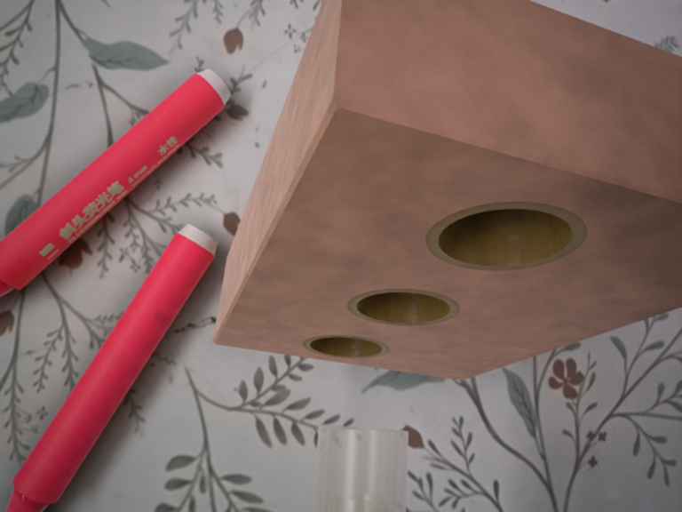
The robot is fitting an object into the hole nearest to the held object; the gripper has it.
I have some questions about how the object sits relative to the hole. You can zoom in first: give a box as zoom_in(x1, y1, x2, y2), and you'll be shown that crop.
zoom_in(180, 182, 510, 512)
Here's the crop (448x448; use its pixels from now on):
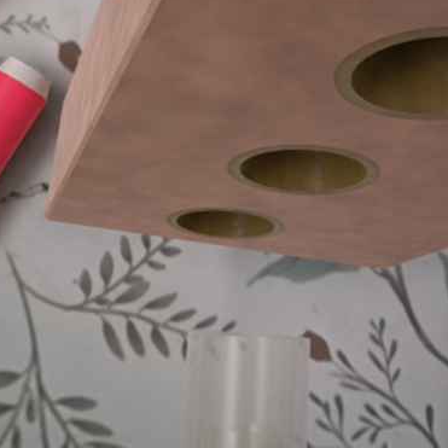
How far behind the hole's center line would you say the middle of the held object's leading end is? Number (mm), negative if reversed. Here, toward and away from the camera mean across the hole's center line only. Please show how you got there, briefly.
Leading end at (248, 333), hole at (302, 172)
Gap along the axis ≈ 23.6 mm
Pushed straight in, it lands at (257, 155)
Its miss has a component of 14.2 px toward the viewer
Scale that way ≈ 2.39 px/mm
Offset = 14.2 / 2.39 = 5.9 mm
Answer: -5.9
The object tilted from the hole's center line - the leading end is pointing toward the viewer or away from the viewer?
Toward
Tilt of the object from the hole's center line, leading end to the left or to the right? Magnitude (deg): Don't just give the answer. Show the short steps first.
Leading end at (248, 333)
10 mm back along its center line: (244, 420)
If it were straight, that would be at (244, 421)
The difference has a component of 0.5 px to the left
At about 8.36 px/mm, that's 0.5 / 8.36 = 0.1 mm
Its tail end leans asin(0.1 / 10) = 1° that way, so its leading end points to the right
Answer: Right, 1°
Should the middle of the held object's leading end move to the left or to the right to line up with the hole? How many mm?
Right, 6.4 mm
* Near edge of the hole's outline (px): (305, 149)
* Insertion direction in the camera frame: [0.07, -0.91, 0.41]
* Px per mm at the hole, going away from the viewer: 2.3
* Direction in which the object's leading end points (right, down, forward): [0.06, -0.96, 0.29]
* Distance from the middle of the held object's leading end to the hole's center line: 8.7 mm
